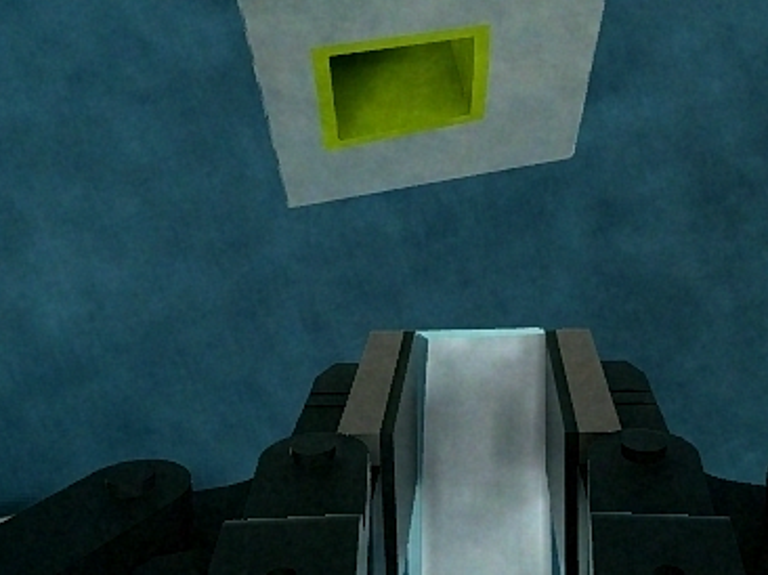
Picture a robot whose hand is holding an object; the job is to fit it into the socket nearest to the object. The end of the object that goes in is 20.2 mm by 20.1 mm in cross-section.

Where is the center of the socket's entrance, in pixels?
(404, 90)

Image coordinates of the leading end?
(476, 327)

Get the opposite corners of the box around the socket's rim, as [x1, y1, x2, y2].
[326, 33, 475, 141]

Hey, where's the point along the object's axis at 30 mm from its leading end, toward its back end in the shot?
(485, 530)

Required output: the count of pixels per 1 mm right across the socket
6.0

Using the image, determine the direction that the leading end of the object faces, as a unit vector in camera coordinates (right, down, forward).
[-0.04, -0.98, 0.18]

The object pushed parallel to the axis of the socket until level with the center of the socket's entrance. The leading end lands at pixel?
(425, 118)

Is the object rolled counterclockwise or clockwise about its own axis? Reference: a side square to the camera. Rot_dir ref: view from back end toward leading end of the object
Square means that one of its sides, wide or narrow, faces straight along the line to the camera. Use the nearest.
clockwise

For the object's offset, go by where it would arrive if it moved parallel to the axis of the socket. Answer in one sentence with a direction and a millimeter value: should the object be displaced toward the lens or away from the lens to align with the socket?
It should be displaced 10 mm toward the lens.

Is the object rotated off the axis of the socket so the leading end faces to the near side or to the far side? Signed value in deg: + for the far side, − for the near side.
-20.6

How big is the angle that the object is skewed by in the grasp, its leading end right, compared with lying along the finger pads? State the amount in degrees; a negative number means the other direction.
-1.6

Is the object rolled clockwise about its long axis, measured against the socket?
yes

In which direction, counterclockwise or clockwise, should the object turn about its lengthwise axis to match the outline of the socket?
counterclockwise

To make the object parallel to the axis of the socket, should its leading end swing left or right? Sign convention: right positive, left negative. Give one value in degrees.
-11.6

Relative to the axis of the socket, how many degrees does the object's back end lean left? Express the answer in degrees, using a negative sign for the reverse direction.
11.6
